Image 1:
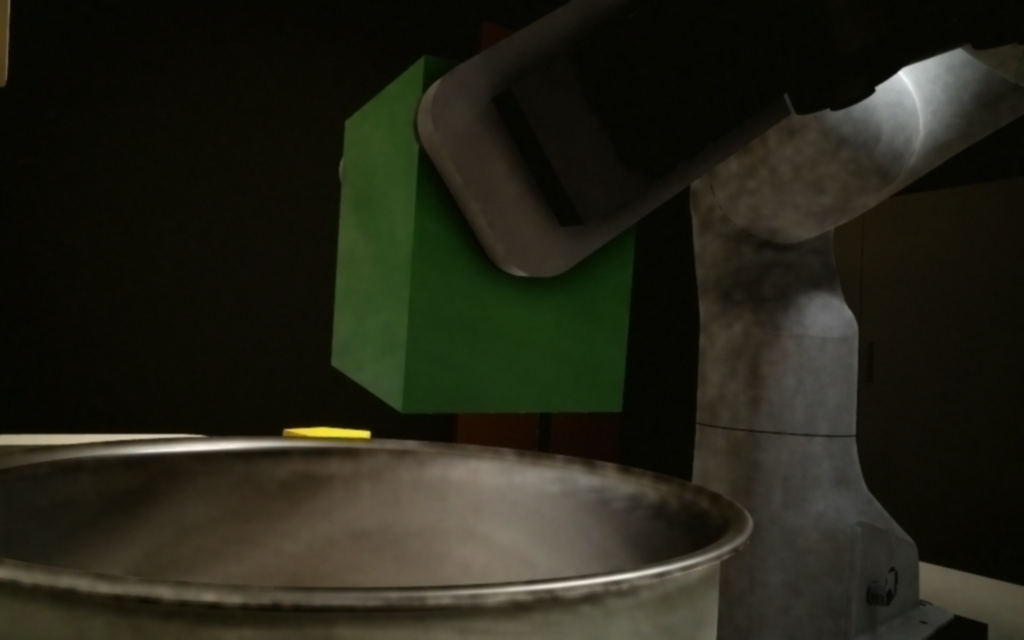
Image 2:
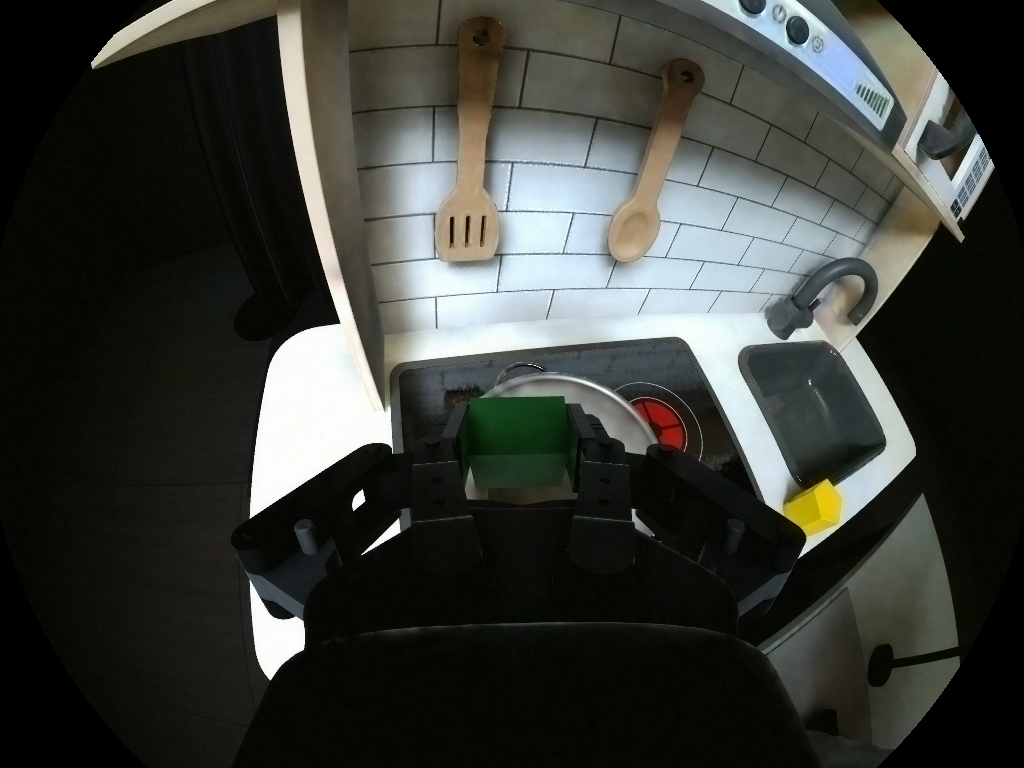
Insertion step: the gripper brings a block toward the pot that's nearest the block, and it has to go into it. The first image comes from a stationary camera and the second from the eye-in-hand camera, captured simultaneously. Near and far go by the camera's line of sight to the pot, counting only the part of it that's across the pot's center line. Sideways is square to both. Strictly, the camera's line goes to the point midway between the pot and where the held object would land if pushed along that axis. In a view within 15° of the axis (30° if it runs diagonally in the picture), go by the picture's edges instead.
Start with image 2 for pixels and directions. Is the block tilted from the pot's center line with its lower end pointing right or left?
Right
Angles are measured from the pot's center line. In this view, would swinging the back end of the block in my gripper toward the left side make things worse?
Yes
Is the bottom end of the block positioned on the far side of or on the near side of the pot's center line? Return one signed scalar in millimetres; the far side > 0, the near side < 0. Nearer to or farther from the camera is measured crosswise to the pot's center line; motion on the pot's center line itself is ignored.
-18.1
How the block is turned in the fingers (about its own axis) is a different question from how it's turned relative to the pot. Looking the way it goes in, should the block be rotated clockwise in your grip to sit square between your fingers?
Yes
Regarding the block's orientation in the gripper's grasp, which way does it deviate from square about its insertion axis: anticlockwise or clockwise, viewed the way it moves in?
Anticlockwise
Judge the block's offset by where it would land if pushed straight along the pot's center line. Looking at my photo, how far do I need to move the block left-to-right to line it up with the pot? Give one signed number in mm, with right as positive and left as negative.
+22.5 mm
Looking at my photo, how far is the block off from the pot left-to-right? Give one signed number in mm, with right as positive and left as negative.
-22.5 mm
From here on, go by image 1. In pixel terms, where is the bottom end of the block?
(458, 385)
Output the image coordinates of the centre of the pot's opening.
(358, 477)
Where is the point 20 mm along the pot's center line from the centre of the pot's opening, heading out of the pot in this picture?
(367, 353)
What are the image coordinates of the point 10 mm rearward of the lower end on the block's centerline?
(463, 309)
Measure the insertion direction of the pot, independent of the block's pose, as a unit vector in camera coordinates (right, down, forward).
[-0.06, 1.00, -0.06]
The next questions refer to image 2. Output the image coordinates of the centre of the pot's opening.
(565, 464)
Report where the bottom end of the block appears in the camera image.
(517, 462)
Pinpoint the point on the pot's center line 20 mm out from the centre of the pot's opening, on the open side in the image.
(575, 449)
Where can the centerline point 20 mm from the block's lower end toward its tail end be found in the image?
(517, 442)
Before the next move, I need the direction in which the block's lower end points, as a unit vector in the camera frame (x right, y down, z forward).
[0.00, 0.60, 0.80]
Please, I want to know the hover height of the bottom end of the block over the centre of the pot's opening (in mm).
16.4
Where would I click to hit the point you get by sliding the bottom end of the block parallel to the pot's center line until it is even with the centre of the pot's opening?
(513, 474)
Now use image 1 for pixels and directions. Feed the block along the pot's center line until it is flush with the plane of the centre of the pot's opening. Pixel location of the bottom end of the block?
(450, 511)
